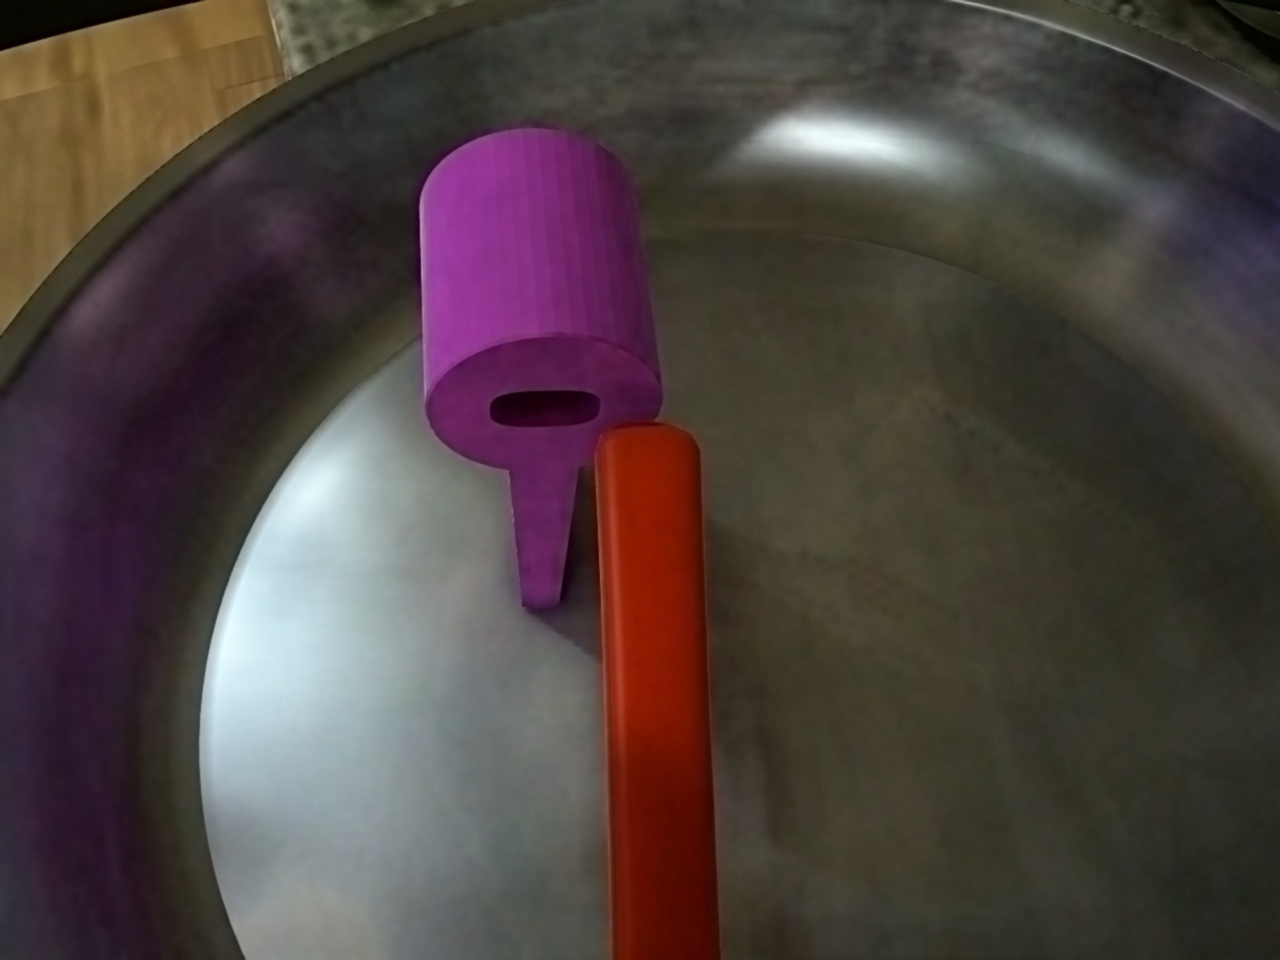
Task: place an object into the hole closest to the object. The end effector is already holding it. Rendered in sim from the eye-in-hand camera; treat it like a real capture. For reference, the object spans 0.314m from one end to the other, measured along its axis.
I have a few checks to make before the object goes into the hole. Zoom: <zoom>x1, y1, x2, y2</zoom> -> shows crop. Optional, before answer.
<zoom>420, 300, 870, 750</zoom>
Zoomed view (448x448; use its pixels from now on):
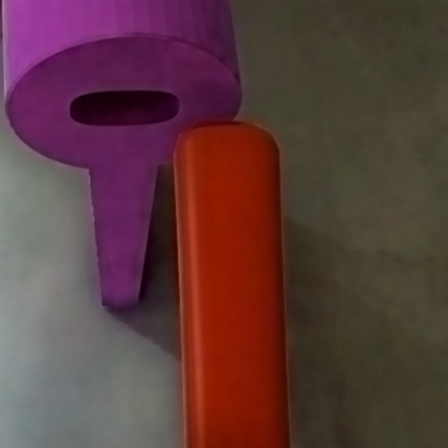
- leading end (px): (225, 127)
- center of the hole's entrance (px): (124, 108)
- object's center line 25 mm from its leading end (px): (230, 259)
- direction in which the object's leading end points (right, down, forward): [-0.03, -0.81, 0.58]
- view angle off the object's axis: 52°
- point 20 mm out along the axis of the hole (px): (133, 212)
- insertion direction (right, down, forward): [-0.10, -0.85, 0.52]
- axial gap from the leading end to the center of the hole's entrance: 7 mm
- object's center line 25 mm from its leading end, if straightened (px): (243, 264)
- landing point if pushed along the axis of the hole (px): (221, 91)

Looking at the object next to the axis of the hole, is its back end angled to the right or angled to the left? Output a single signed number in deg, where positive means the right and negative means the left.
-4

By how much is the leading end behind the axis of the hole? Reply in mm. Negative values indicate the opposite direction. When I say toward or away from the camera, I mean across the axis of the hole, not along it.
-2

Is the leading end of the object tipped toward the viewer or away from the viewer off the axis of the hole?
away
